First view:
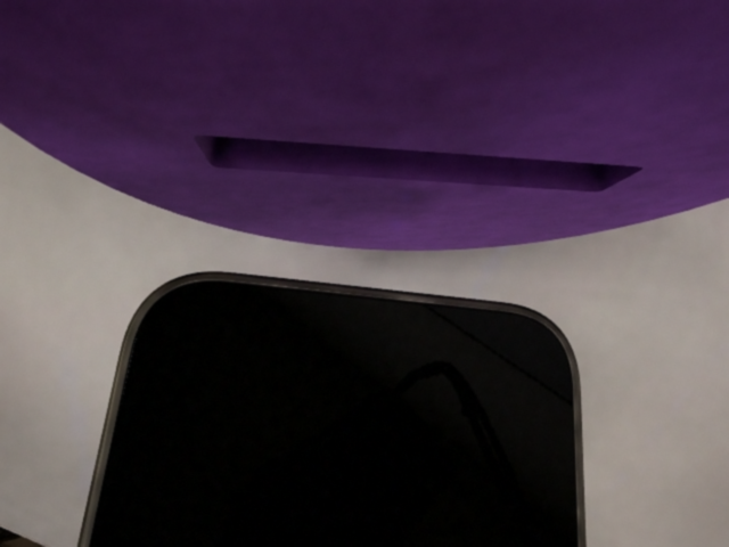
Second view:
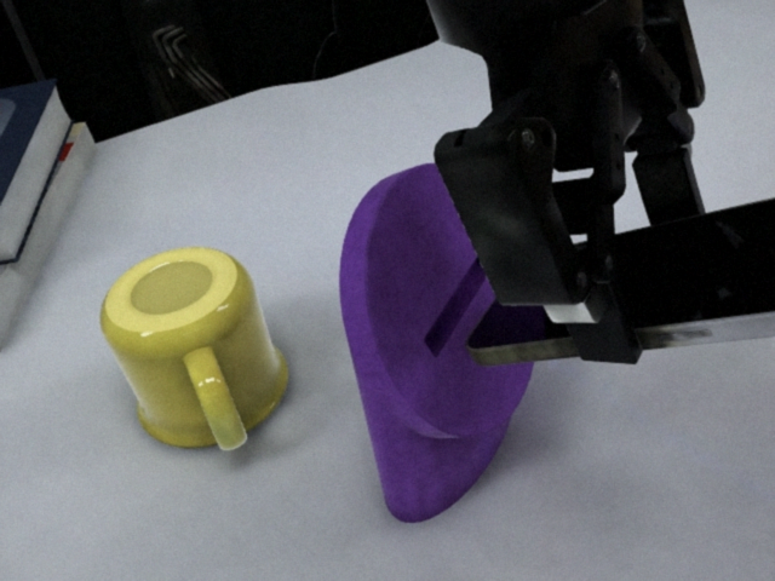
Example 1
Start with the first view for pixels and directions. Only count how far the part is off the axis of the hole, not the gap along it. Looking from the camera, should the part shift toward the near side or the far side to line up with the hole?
Near side

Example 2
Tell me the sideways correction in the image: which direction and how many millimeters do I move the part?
Right, 9.3 mm

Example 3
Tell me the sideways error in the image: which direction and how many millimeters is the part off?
Left, 9.3 mm

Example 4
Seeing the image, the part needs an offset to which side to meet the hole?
The right

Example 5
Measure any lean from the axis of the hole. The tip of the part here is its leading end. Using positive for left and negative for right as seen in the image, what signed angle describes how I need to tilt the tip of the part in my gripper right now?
3°

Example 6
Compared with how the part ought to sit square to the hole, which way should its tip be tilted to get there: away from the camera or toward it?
Toward it

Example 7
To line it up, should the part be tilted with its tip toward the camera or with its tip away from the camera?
Tilt it 3° with its tip toward the camera.
